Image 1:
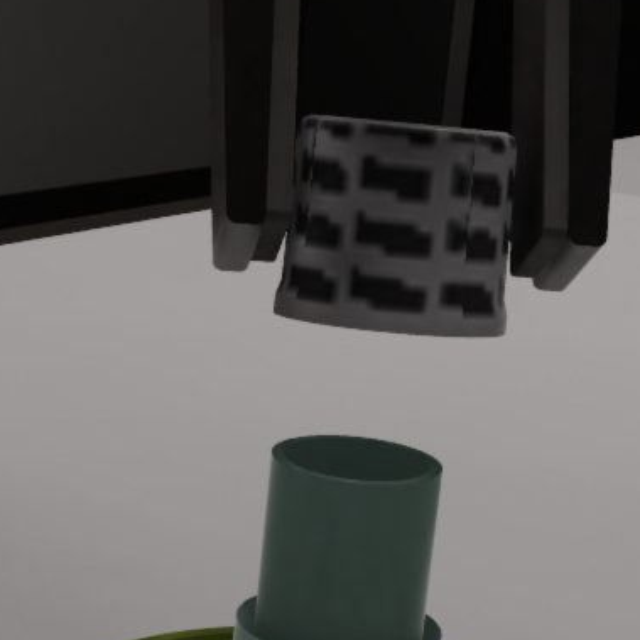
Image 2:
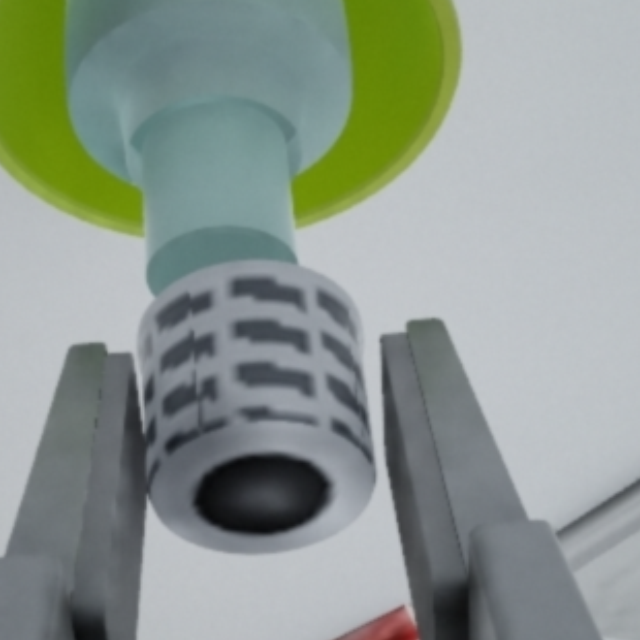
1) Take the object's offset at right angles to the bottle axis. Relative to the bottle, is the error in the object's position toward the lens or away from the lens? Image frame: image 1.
Away from the lens

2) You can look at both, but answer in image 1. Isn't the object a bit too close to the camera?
No

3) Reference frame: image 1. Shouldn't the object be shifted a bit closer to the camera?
Yes

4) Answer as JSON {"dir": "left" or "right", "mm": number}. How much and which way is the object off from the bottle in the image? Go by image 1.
{"dir": "right", "mm": 2.1}

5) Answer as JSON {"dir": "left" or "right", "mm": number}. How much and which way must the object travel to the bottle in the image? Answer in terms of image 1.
{"dir": "left", "mm": 2.1}

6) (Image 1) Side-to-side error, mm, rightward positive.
2.1 mm

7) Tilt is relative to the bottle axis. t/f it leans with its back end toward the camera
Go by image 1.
false

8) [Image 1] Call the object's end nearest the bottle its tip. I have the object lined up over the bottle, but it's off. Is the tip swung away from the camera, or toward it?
Toward the camera.
